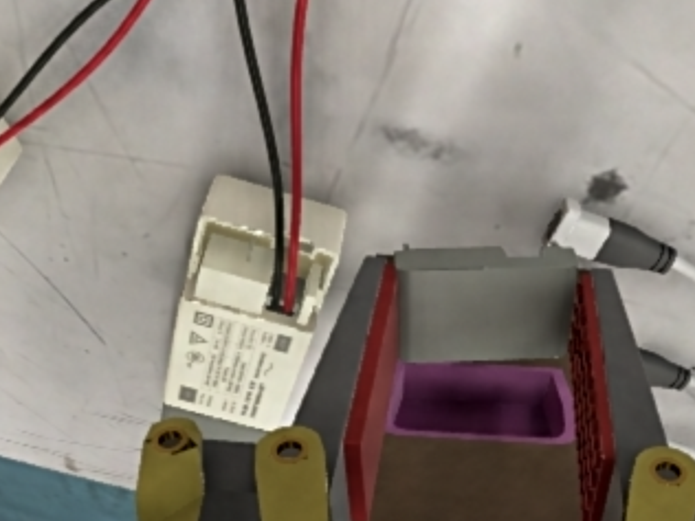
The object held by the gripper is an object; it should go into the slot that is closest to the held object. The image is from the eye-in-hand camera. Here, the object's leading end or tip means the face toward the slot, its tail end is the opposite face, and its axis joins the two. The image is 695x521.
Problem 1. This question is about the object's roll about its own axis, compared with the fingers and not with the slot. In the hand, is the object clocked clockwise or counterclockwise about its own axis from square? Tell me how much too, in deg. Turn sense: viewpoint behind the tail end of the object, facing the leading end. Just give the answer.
Counterclockwise, 8.3°
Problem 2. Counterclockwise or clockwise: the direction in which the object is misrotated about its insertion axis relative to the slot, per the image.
counterclockwise
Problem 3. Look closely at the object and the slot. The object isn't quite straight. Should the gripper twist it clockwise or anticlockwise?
clockwise
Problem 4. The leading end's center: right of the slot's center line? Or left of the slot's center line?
Left
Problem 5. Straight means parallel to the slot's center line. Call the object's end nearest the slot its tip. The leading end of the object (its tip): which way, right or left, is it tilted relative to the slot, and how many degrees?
Right, 5.0°
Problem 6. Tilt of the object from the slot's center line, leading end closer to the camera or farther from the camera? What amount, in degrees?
Closer, 11.3°
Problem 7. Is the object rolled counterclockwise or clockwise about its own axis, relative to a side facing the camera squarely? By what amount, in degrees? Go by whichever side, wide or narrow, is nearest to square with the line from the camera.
Counterclockwise, 8.1°
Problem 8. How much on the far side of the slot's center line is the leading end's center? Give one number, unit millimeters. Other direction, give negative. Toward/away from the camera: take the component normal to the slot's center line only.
0
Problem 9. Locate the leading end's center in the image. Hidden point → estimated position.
(480,338)
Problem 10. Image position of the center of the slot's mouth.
(478,400)
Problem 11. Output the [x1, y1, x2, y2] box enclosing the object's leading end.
[395, 316, 567, 363]
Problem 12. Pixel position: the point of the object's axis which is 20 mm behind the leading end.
(484,266)
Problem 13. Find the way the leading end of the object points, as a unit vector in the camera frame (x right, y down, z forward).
[-0.02, 0.81, 0.59]
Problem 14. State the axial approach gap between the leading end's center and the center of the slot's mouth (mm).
23 mm
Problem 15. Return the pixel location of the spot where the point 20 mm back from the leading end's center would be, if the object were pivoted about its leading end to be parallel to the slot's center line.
(490,277)
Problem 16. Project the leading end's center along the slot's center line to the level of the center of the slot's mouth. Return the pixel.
(470,398)
